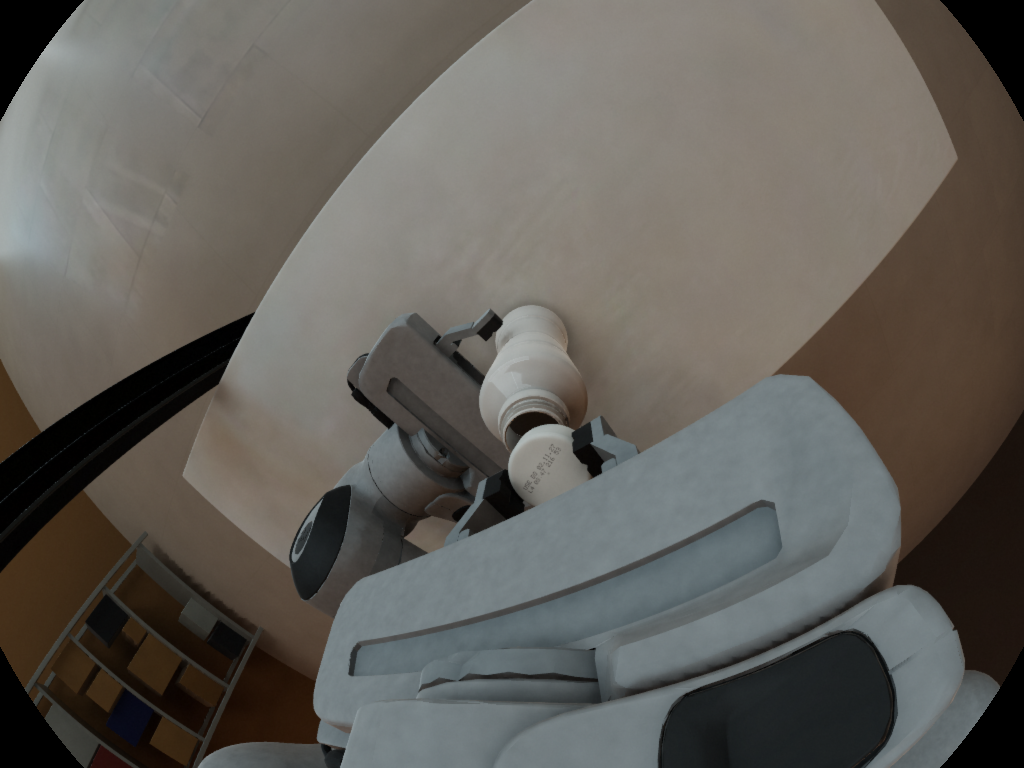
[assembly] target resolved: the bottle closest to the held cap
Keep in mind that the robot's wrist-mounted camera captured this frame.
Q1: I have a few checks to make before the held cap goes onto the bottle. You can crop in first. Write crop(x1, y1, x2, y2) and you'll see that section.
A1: crop(440, 370, 620, 550)
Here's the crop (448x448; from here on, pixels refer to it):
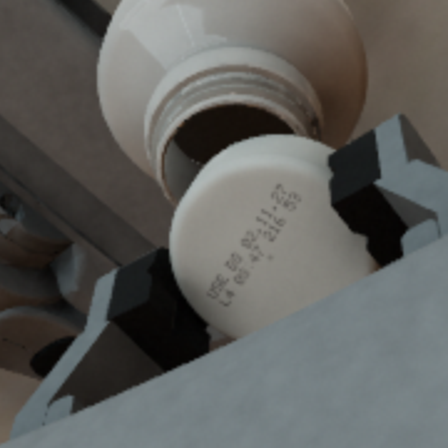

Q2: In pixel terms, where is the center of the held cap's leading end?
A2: (283, 231)

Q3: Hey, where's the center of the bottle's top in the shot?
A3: (235, 168)

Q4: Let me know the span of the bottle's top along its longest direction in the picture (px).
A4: 159

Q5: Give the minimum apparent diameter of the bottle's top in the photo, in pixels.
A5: 135

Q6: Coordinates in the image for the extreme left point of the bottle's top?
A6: (155, 173)

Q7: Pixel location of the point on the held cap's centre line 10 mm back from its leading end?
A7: (274, 253)

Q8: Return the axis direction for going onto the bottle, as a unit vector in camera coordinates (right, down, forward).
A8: [0.04, -0.40, 0.92]

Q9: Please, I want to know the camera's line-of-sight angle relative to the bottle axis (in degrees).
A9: 31

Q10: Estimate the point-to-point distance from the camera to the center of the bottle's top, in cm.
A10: 20.7 cm

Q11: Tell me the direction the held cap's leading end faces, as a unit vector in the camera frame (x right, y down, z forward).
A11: [0.26, -0.20, 0.94]

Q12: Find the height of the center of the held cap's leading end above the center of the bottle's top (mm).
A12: 25

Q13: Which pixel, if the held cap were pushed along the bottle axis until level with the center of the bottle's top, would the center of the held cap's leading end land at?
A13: (277, 163)

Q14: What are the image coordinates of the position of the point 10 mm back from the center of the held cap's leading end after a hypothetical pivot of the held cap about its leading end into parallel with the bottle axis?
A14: (286, 263)

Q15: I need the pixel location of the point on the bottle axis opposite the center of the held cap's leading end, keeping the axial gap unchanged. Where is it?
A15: (236, 236)

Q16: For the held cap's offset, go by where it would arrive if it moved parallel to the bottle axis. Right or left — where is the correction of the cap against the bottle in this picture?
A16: Left

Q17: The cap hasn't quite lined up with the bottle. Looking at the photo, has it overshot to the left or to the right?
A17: It has overshot to the right.

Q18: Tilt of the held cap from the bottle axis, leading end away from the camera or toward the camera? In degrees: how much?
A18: 12° away

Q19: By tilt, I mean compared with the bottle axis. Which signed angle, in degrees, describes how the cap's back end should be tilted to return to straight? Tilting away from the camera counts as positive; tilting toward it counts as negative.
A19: +12°

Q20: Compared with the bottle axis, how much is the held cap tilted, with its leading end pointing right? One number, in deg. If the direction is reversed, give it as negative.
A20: 12

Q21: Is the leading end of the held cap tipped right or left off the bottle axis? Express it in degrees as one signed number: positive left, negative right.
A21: -12
